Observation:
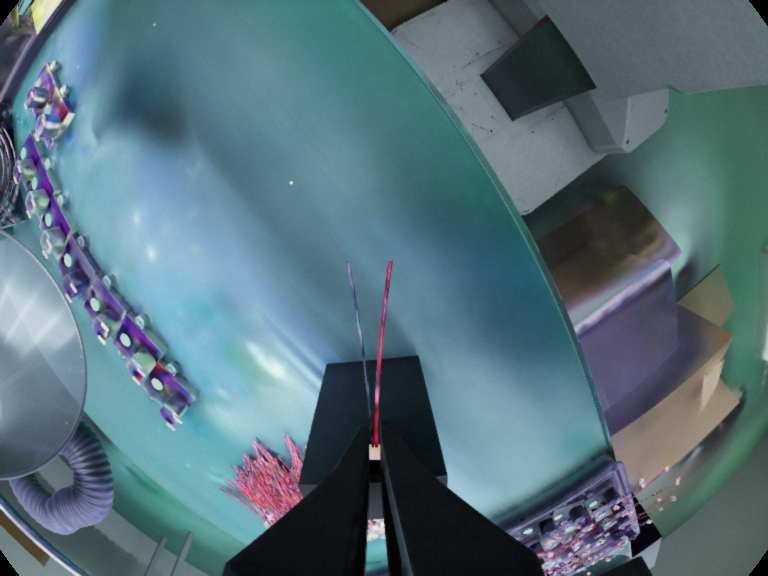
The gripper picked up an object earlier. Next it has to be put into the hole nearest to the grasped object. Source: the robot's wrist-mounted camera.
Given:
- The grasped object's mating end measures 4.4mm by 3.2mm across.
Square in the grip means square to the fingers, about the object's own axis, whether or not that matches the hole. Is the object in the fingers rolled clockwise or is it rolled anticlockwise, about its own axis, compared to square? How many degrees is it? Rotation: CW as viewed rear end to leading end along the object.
Can't tell exactly from this view: probably between 18 degrees clockwise and 9 degrees anticlockwise. I'd look again from closer, or from another side.
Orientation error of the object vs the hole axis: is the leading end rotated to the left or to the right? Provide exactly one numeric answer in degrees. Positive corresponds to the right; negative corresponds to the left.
-6
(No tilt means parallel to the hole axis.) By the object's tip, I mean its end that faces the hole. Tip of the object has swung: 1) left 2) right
1
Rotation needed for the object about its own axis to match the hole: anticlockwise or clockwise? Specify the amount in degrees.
Unclear from this view: probably between 21 degrees clockwise and 6 degrees anticlockwise. A closer look or another angle would help.
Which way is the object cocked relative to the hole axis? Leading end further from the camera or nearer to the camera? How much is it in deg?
0 degrees
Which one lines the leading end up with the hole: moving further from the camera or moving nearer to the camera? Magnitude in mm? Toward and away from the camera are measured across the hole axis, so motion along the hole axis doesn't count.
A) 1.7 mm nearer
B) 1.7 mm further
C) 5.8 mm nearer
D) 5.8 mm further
A
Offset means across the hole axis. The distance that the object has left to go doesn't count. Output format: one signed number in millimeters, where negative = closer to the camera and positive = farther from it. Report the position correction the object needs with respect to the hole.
-1.7
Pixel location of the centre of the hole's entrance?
[375, 467]
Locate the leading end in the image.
[375, 457]
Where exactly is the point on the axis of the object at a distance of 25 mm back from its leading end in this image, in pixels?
[373, 405]
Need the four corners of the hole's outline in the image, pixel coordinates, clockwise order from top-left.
[364, 461], [386, 459], [387, 473], [364, 475]
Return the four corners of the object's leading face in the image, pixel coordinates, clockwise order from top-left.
[369, 454], [381, 454], [381, 460], [369, 460]
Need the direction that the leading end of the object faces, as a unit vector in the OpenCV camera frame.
[0.00, 0.96, 0.28]
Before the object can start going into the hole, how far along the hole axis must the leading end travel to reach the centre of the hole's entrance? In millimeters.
3.9 mm
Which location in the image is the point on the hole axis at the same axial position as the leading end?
[374, 460]
